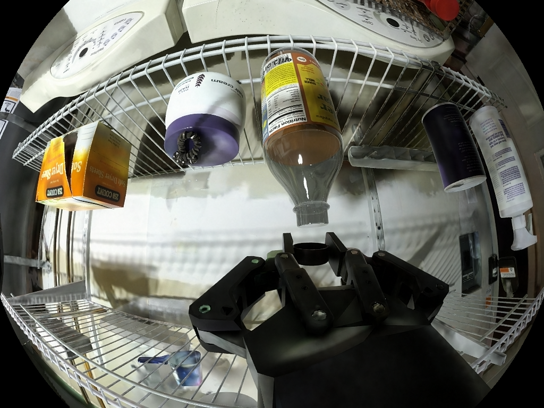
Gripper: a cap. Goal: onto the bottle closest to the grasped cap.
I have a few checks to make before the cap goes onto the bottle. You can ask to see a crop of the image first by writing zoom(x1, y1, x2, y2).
zoom(240, 200, 340, 300)
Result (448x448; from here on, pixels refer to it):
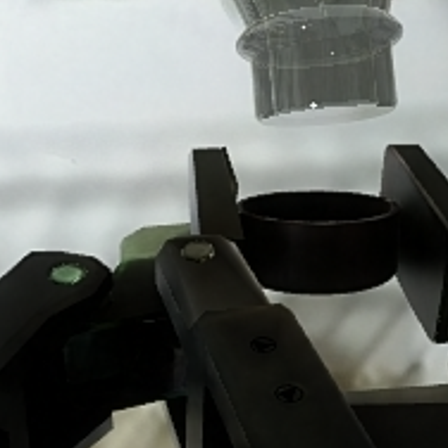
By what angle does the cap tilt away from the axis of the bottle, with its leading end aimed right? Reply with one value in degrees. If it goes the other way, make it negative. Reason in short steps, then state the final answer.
Leading end at (317,205)
10 mm back along its center line: (315,258)
If it were straight, that would be at (320,260)
The difference has a component of 4.8 px left
At about 5.56 px/mm, that's 4.8 / 5.56 = 0.9 mm
Its tail end leans asin(0.9 / 10) = 5° that way, so its leading end points right
Answer: 5
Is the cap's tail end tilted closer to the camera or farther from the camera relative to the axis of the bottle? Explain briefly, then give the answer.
If it were straight, the cap would be seen about 88° from end-on
It's seen about 102° from end-on
Its tail end leans 102 - 88 = 14° farther from the camera, so its leading end points closer to the camera
Answer: Farther
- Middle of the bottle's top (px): (326,117)
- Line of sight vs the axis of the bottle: 82°
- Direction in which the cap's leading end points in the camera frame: [0.00, -1.00, 0.01]
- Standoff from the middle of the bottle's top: 14.5 mm
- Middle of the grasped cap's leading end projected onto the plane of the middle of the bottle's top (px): (311,126)
